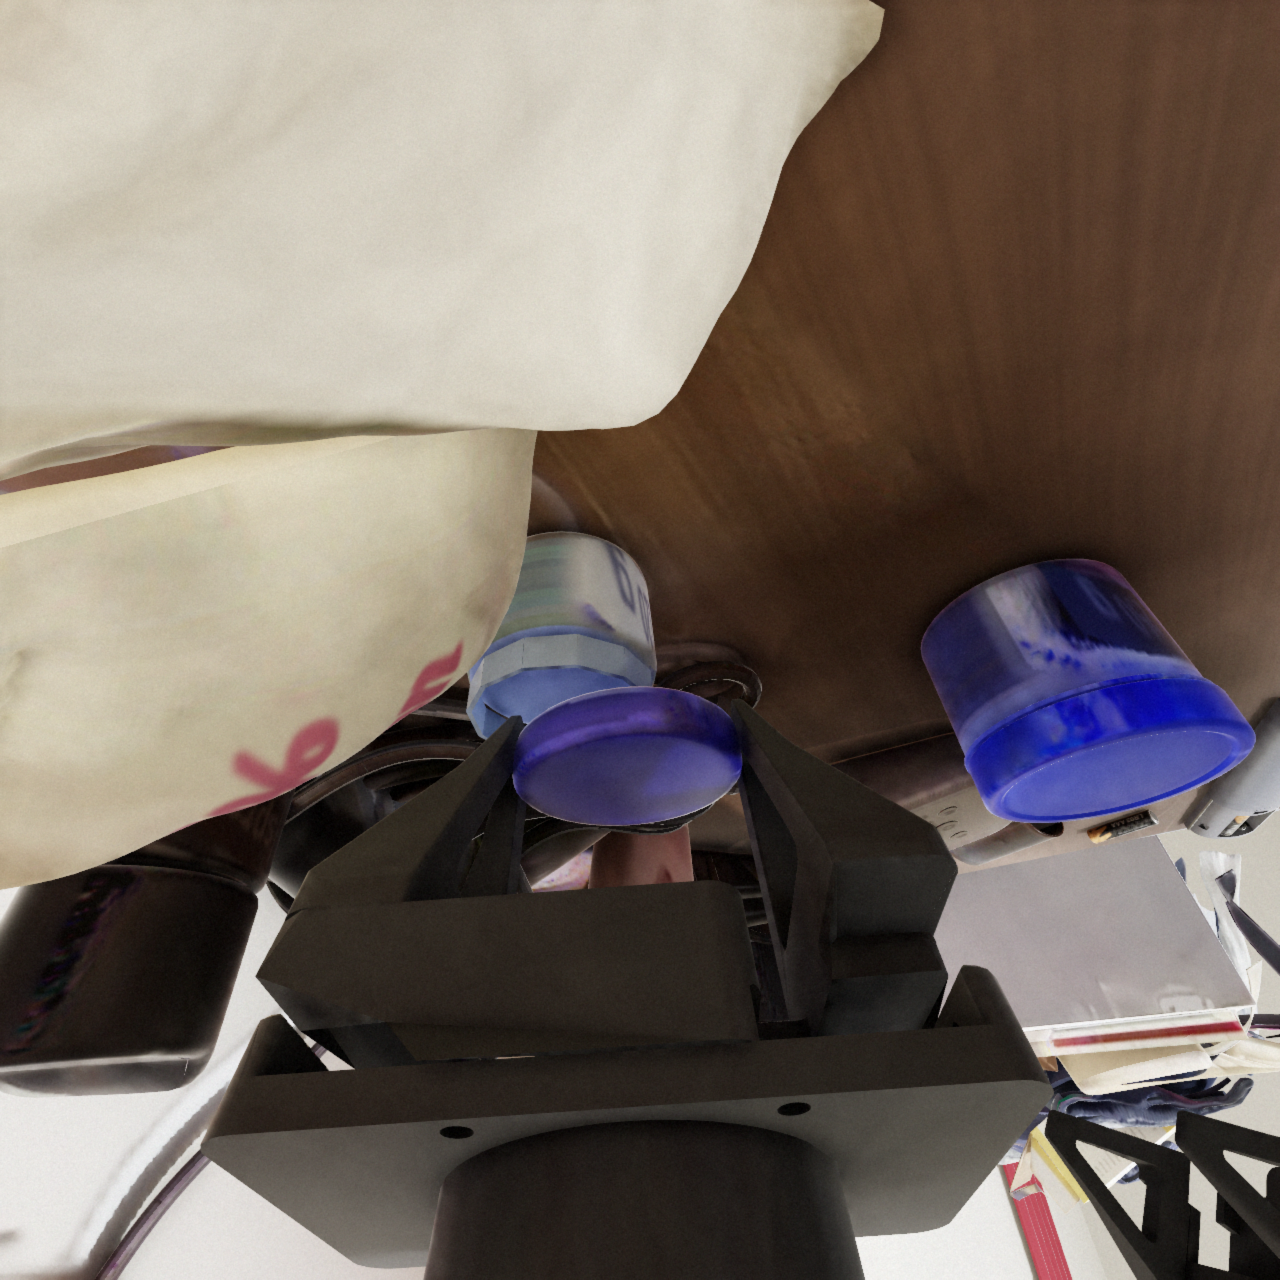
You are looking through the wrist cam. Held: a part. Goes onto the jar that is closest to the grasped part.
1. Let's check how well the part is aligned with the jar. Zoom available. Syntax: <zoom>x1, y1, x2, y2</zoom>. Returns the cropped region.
<zoom>380, 410, 860, 890</zoom>
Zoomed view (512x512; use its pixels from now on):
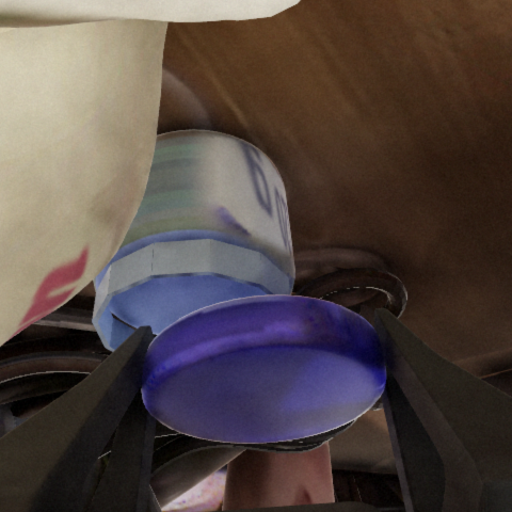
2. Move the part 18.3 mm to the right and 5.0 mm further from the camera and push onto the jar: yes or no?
No. That move goes the wrong way. Shift the part 18.3 mm to the left and 5.0 mm further from the camera. Then push it straight on.
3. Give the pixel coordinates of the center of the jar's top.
[195, 328]
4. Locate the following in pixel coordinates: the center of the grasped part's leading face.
[265, 353]
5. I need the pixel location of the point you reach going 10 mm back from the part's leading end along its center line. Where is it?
[267, 389]
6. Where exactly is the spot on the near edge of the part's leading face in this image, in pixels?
[270, 289]
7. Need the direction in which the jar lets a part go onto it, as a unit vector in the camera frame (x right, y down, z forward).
[-0.06, -0.79, 0.61]
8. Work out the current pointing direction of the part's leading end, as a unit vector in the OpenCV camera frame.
[-0.06, -0.78, 0.62]
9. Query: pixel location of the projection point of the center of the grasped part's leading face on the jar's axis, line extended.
[194, 364]
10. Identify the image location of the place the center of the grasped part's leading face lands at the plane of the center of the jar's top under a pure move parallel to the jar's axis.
[263, 317]
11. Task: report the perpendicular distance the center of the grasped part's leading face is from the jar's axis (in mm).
19.0 mm
